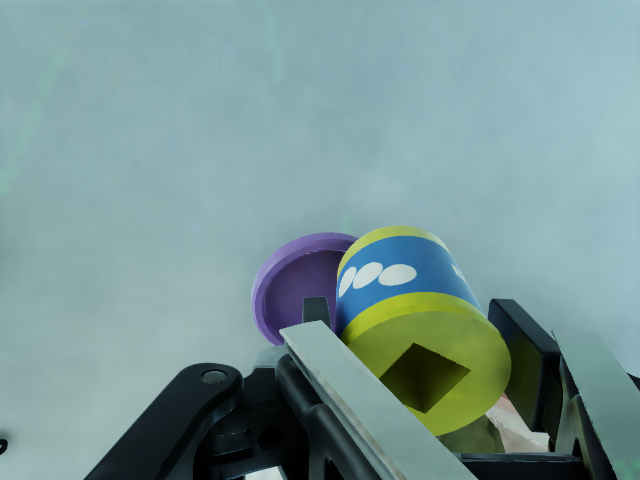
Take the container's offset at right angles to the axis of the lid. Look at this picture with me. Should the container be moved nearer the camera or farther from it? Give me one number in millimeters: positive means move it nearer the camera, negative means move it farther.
-9.1 mm
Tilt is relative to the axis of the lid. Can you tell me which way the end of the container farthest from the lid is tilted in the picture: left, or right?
Left
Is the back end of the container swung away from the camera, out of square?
Yes
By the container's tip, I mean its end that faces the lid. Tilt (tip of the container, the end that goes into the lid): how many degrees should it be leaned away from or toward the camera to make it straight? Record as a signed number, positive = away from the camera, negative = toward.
1.9°
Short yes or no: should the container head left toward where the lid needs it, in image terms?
Yes
